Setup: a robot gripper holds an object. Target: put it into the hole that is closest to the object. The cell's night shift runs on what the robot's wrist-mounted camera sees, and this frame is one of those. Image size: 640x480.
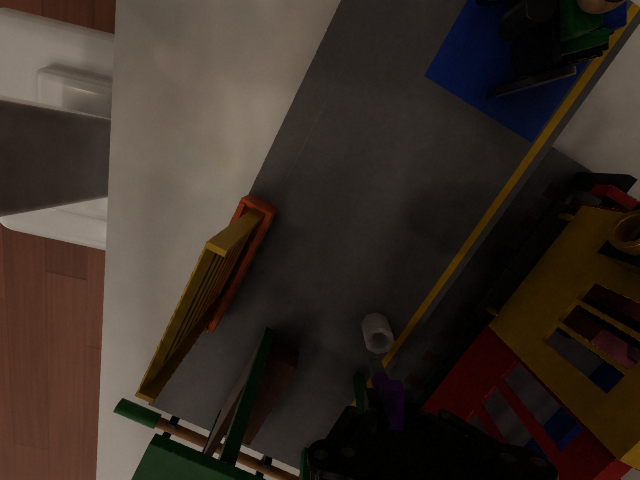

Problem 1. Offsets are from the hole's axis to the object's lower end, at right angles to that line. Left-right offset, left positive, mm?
8 mm

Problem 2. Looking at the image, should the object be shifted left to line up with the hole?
No

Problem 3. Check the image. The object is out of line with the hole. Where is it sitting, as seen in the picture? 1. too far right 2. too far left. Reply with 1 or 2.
2

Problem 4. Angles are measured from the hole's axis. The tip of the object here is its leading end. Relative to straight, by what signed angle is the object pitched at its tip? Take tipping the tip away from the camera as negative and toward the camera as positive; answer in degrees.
-6.6°

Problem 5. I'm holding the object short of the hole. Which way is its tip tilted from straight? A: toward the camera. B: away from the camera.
B

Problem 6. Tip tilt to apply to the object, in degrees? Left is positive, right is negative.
-2.6°

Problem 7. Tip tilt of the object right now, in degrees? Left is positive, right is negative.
+2.6°

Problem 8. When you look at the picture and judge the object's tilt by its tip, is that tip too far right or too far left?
The tip is too far left.

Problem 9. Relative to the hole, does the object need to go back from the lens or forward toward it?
Forward toward the lens, 3 mm.

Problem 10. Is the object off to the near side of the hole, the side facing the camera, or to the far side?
far
